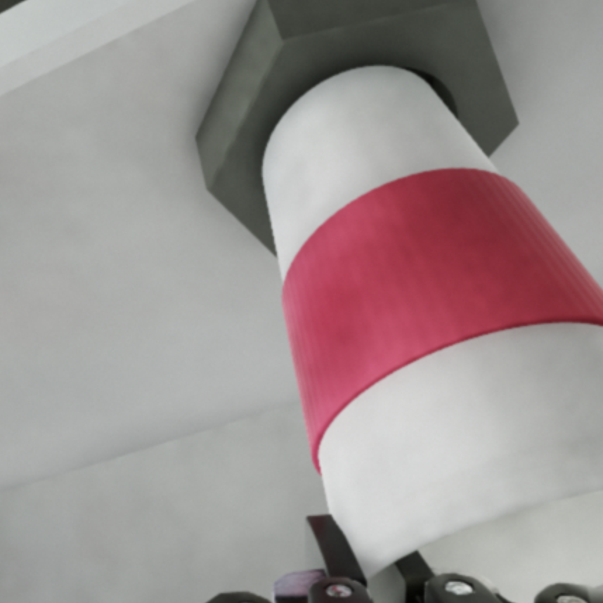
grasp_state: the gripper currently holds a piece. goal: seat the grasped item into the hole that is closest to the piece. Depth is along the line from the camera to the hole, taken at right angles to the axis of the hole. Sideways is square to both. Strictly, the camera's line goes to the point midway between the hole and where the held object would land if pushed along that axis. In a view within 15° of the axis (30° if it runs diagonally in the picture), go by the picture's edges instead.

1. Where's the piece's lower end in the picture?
(350, 154)
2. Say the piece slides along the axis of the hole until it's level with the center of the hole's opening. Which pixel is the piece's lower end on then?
(348, 149)
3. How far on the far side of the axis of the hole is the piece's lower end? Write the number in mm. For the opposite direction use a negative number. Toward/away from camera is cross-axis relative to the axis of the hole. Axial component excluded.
-7
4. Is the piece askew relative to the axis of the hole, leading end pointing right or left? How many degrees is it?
Left, 1.3°
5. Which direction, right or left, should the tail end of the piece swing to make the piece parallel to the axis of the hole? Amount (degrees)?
Left, 1.3°
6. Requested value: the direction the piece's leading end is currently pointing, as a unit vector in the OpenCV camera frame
[-0.13, -0.83, 0.54]
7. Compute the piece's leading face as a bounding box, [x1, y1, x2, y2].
[262, 64, 441, 226]
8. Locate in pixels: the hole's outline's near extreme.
(332, 84)
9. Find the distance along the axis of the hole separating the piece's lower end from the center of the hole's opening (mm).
3 mm
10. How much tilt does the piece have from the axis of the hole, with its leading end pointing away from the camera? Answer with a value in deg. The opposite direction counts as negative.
+3.3
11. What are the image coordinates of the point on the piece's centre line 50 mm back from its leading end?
(390, 246)
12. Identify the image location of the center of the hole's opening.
(361, 158)
